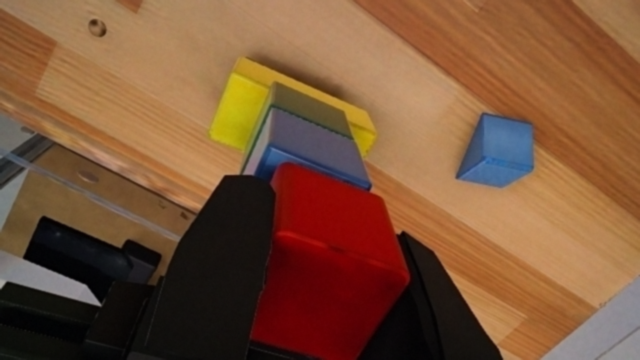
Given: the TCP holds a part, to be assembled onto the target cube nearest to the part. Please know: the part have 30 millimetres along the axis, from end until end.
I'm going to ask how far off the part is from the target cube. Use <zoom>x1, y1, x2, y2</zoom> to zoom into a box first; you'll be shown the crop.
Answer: <zoom>170, 80, 450, 360</zoom>
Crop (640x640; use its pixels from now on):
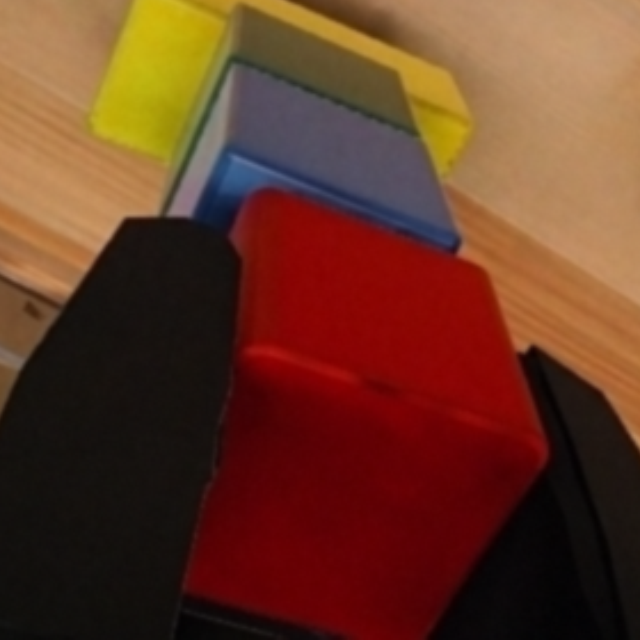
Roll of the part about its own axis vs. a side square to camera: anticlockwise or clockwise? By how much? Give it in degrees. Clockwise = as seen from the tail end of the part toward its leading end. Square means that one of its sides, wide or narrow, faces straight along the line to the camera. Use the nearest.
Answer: 27 degrees clockwise
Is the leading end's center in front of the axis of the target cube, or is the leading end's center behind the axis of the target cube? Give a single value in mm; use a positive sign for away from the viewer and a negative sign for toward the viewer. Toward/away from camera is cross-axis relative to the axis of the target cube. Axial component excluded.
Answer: +3.6
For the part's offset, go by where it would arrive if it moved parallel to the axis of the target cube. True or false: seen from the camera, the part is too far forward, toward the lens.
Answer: False
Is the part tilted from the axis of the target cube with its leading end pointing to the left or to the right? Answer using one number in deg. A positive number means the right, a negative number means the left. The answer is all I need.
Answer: 0
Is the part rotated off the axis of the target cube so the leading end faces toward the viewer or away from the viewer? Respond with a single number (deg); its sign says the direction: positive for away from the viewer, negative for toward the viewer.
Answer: -1
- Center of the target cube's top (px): (295, 300)
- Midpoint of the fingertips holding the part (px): (331, 374)
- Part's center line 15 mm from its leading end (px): (331, 410)
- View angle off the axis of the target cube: 31 degrees
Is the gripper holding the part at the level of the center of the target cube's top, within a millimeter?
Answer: Yes
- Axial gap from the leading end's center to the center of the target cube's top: 0.4 mm
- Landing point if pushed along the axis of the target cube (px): (326, 325)
